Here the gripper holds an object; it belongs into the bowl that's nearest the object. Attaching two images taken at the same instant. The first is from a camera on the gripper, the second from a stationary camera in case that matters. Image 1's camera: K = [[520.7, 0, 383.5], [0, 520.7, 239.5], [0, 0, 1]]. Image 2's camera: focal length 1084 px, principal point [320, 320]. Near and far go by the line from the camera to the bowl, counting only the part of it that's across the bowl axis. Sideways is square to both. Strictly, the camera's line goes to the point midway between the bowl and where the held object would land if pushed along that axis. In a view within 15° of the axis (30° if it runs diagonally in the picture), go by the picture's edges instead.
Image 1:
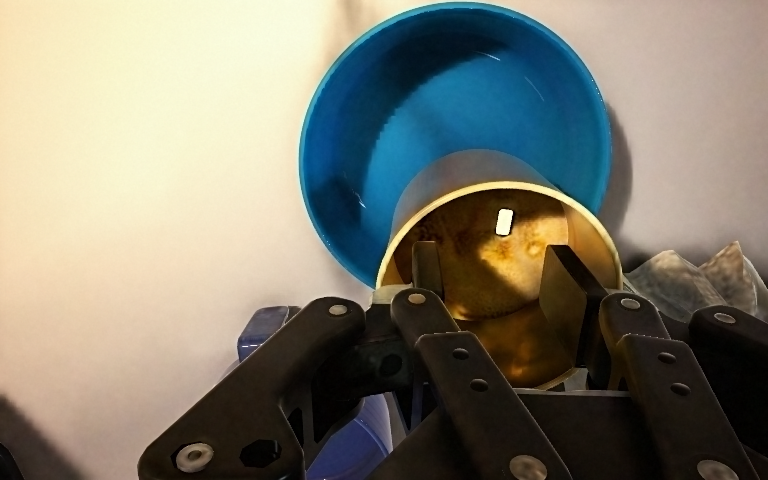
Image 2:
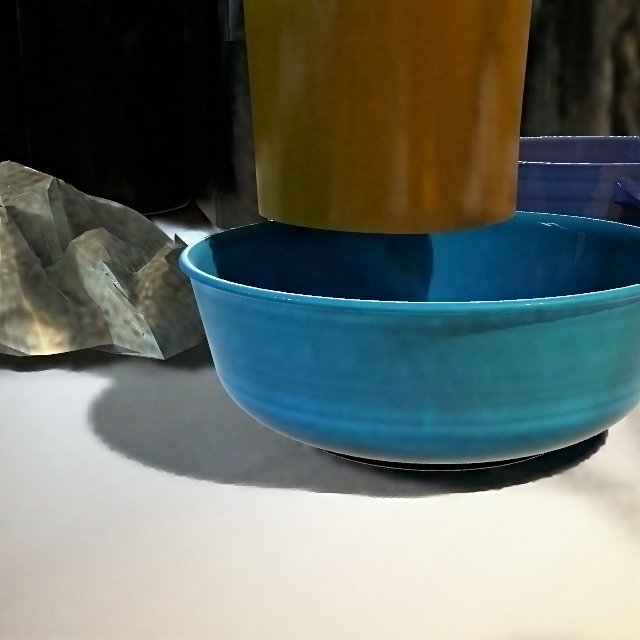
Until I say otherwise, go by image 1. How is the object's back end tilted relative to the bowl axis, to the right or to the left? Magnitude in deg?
1° left

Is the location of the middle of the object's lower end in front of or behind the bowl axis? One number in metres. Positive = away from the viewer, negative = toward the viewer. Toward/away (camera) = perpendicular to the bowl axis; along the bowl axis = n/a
+0.0245

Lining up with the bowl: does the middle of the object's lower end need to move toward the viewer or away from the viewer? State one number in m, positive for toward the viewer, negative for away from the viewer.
+0.0245

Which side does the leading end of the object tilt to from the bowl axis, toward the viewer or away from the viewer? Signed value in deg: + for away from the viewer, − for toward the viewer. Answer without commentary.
-1

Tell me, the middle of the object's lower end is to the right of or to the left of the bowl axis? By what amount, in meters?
0.0002 m right
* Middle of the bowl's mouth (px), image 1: [452, 172]
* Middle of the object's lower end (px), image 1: [474, 232]
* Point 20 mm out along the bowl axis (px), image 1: [457, 186]
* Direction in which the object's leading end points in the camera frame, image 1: [0.04, -0.39, 0.92]
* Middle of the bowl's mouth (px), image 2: [432, 246]
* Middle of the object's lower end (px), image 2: [386, 215]
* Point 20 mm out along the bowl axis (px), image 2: [433, 160]
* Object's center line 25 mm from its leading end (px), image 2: [386, 115]
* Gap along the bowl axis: 0.0038 m
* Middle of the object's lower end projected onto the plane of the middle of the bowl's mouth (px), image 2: [386, 230]
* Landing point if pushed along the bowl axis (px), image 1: [473, 228]

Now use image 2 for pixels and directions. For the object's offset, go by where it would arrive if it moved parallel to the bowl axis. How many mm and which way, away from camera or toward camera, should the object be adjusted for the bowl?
21.9 mm toward the camera.

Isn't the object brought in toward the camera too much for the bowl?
No
